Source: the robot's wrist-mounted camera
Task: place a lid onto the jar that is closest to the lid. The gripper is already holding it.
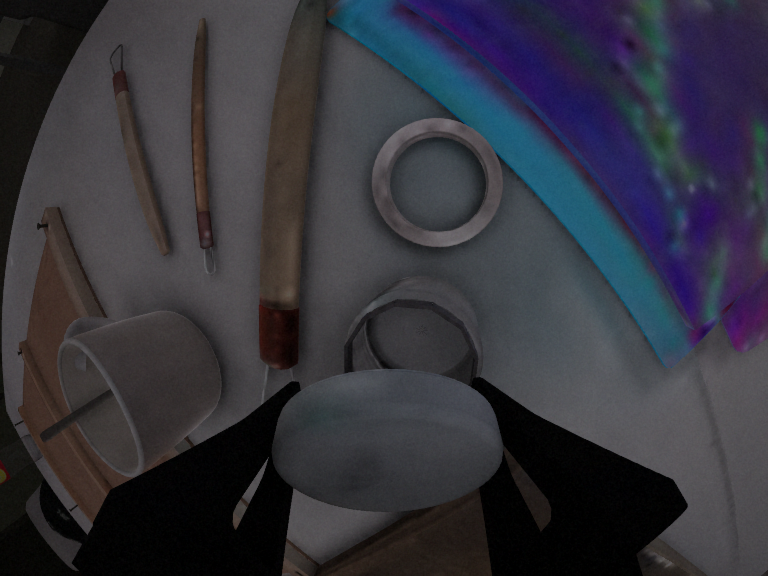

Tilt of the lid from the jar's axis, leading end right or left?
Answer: Left

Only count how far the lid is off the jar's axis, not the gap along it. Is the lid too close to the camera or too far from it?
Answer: Too far

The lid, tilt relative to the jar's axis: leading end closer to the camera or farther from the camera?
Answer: Closer

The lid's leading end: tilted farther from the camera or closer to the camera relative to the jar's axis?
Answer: Closer
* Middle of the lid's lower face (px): (387, 442)
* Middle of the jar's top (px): (408, 369)
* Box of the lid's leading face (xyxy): [278, 368, 496, 485]
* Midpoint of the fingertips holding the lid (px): (385, 395)
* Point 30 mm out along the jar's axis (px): (395, 409)
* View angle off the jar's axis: 26°
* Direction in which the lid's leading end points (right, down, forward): [-0.01, -0.54, 0.84]
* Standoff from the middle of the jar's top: 44.6 mm
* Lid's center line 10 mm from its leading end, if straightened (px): (379, 465)
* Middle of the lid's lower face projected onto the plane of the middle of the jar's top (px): (409, 375)
